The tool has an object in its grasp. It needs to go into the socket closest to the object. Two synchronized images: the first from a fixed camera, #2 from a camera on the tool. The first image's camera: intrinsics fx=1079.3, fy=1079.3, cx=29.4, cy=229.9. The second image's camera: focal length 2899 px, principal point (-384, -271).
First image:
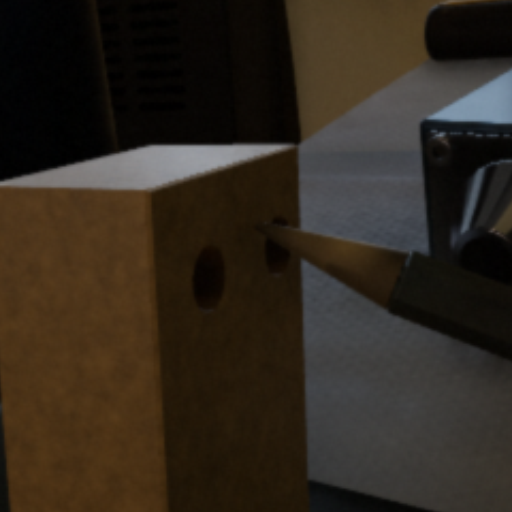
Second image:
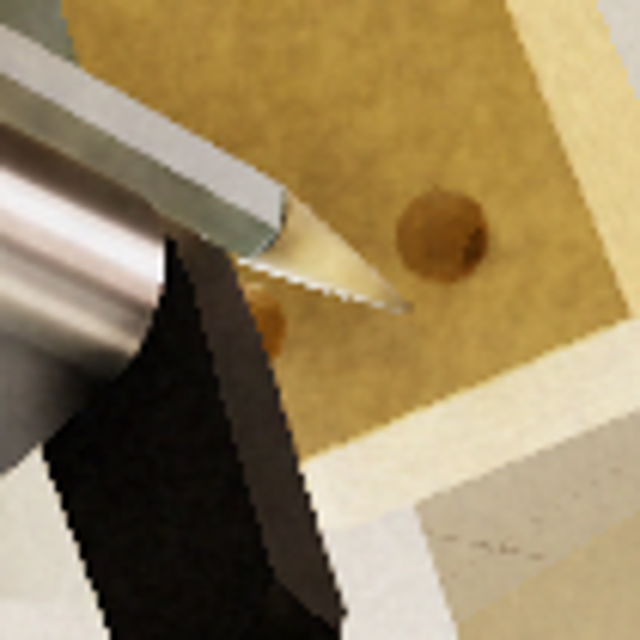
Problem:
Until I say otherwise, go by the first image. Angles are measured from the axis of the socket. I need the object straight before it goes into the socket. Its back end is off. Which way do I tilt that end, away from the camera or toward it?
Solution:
Toward the camera.
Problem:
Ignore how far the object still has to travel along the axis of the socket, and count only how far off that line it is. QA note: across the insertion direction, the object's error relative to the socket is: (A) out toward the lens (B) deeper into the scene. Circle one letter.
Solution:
B
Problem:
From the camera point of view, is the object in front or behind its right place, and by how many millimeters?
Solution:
Behind, 1.5 mm
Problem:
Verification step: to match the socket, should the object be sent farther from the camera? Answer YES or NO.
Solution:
NO
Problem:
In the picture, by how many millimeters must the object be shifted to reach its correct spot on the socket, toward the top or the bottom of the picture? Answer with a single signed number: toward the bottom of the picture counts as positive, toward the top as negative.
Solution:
+6.3 mm
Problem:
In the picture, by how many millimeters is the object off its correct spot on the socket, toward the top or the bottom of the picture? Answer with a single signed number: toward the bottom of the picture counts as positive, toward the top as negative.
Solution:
-6.3 mm
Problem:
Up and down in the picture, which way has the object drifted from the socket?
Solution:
Up
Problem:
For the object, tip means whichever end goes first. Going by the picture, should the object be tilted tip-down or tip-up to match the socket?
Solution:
tip-down
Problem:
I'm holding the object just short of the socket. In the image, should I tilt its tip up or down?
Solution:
Down
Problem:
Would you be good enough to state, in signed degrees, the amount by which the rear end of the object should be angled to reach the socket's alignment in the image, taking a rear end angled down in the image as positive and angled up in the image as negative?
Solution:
-18.0°
